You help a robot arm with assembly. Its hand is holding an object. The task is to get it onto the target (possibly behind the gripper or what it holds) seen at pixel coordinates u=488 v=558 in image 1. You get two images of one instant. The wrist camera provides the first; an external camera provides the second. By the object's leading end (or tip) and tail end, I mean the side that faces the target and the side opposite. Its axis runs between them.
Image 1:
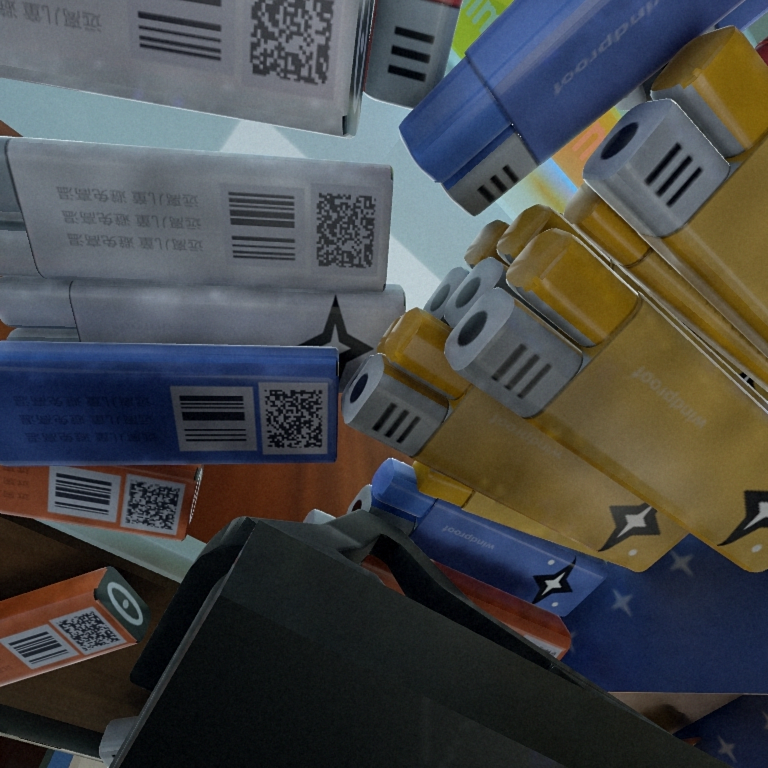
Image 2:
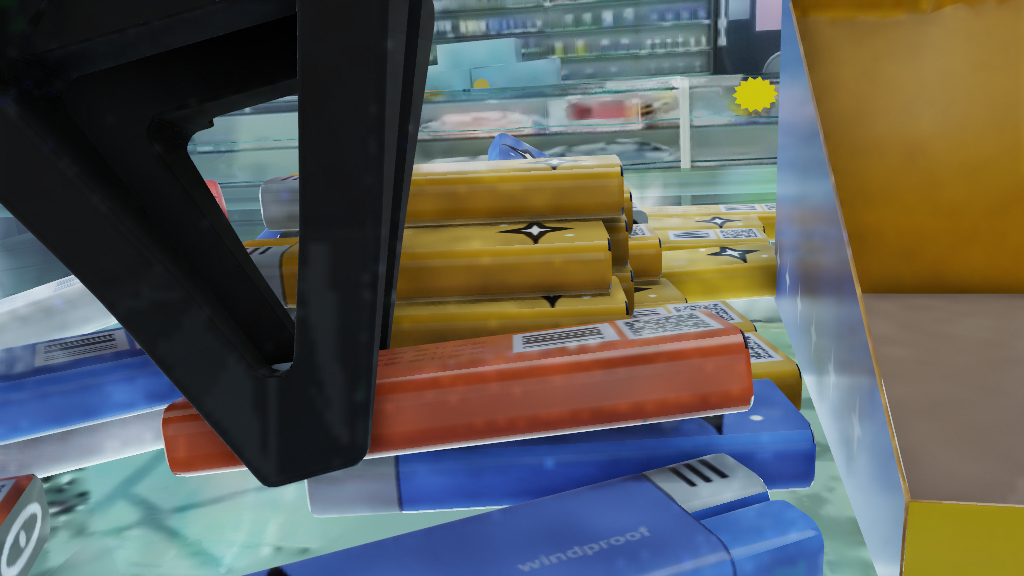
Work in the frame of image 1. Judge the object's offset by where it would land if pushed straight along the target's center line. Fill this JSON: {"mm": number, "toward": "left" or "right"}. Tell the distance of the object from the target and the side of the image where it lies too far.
{"mm": 22, "toward": "left"}
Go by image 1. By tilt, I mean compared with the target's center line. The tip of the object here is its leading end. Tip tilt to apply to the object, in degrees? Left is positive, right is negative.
-4°
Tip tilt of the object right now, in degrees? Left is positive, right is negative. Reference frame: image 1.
+4°
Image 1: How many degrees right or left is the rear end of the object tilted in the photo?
4° right.
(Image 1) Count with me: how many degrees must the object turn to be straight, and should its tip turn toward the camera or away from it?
9 degrees, toward the camera.
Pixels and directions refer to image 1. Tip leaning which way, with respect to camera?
Away from the camera.
